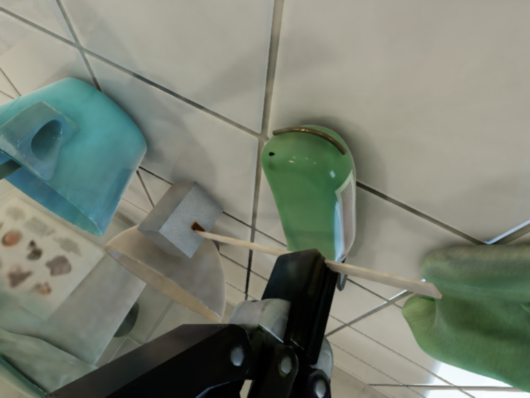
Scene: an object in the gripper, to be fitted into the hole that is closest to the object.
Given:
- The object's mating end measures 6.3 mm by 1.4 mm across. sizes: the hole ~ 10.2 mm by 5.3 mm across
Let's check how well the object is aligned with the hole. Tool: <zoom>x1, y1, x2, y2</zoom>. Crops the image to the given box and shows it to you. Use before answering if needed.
<zoom>150, 180, 250, 280</zoom>
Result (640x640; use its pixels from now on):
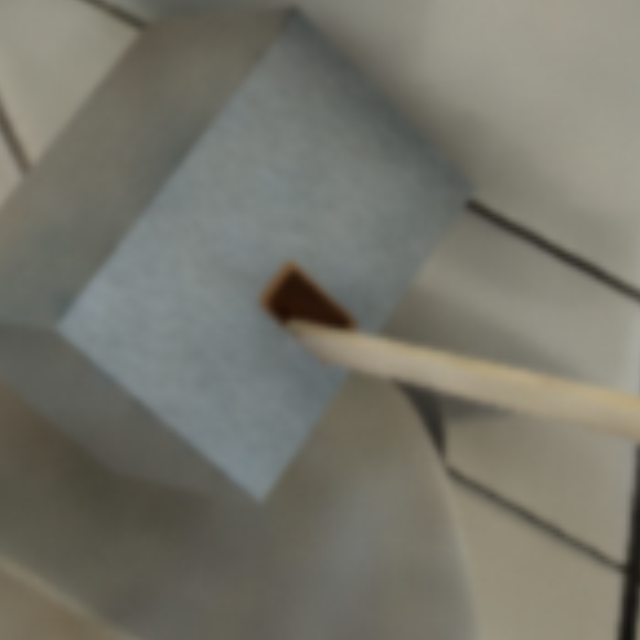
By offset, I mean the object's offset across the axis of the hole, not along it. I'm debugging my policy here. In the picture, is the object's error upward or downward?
Downward
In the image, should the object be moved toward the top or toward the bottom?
Top
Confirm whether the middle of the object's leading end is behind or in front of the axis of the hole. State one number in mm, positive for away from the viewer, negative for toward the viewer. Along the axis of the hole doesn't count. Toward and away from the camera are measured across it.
0.0
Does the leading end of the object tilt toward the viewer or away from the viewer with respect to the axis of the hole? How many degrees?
9° away
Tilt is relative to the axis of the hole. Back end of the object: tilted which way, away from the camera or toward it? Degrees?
Toward the camera, 9°
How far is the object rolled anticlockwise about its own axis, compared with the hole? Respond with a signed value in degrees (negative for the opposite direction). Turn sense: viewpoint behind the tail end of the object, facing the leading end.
0
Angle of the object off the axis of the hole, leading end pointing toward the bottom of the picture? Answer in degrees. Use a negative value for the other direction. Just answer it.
-3
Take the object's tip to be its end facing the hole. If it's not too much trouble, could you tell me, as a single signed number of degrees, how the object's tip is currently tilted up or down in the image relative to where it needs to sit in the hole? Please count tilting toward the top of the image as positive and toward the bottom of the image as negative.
+3°
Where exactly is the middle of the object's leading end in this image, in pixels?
(308, 340)
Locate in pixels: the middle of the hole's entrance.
(309, 313)
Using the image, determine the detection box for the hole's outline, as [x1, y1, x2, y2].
[264, 266, 352, 360]
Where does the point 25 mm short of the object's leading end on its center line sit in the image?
(399, 362)
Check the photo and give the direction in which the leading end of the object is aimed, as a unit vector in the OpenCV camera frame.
[-0.53, -0.01, 0.85]
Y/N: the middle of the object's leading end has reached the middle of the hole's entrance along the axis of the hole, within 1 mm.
yes
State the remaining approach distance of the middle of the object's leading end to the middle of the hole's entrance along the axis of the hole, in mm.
0.5 mm
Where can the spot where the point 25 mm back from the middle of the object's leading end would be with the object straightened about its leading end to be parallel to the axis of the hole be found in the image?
(434, 355)
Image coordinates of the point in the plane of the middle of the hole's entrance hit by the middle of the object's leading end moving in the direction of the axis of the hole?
(305, 339)
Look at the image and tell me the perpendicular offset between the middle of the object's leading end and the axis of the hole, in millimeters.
2.9
